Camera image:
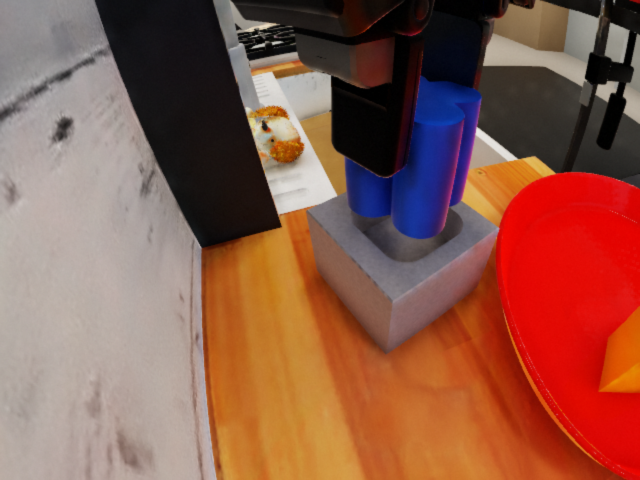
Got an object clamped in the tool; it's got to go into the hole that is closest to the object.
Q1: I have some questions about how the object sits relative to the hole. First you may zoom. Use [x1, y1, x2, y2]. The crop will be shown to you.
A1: [280, 60, 500, 280]
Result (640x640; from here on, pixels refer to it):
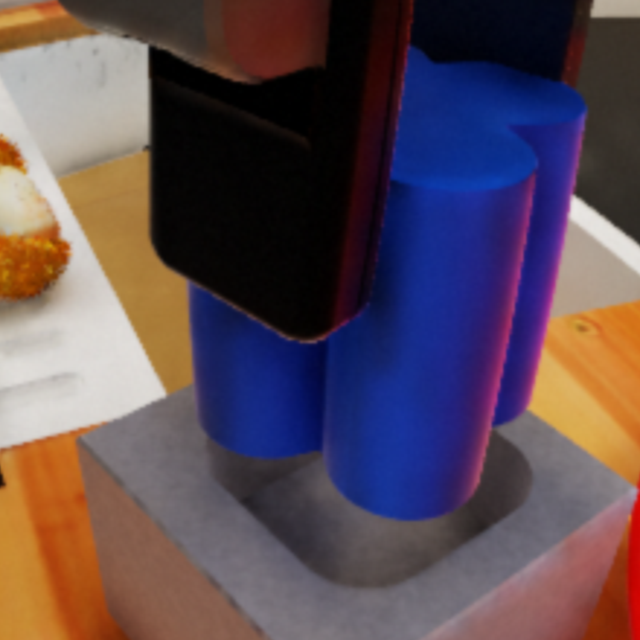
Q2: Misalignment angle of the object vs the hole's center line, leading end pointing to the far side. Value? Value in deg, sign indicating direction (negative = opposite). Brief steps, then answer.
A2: Leading end at (369, 395)
20 mm back along its center line: (380, 254)
If it were straight, that would be at (377, 252)
The difference has a component of 1.6 px to the near side
At about 4.42 px/mm, that's 1.6 / 4.42 = 0.4 mm
Its back end leans asin(0.4 / 20) = 1° that way, so its leading end points to the far side
Final answer: 1
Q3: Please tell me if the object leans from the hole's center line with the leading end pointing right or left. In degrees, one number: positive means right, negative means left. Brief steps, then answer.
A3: Leading end at (369, 395)
20 mm back along its center line: (380, 254)
If it were straight, that would be at (377, 252)
The difference has a component of 2.6 px right
At about 9.06 px/mm, that's 2.6 / 9.06 = 0.3 mm
Its back end leans asin(0.3 / 20) = 1° that way, so its leading end points left
Final answer: -1
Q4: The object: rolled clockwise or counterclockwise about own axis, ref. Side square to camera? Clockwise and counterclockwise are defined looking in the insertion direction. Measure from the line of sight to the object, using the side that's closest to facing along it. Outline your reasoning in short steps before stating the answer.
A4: Across its leading end, its midline runs from (246, 348) to (502, 449)
Square to the camera, that would run from (225, 381) to (512, 411)
So it's rolled about 24° clockwise
Final answer: clockwise
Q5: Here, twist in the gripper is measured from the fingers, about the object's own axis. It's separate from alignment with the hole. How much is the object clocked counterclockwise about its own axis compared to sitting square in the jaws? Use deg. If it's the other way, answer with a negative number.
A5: 8
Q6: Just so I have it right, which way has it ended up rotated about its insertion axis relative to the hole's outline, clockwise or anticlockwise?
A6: Anticlockwise
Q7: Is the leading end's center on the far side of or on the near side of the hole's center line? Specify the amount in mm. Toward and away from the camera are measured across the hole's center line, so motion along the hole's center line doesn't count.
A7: near side, 0.5 mm
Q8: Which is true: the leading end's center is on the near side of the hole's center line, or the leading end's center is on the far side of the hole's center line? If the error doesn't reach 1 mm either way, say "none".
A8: none
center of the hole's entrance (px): (369, 460)
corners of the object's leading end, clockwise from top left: (165, 424), (313, 285), (550, 371), (440, 546)
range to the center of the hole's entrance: 12.5 cm
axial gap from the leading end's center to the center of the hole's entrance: 11.1 mm
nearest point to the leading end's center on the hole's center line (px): (374, 393)
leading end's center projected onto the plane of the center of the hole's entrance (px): (363, 462)
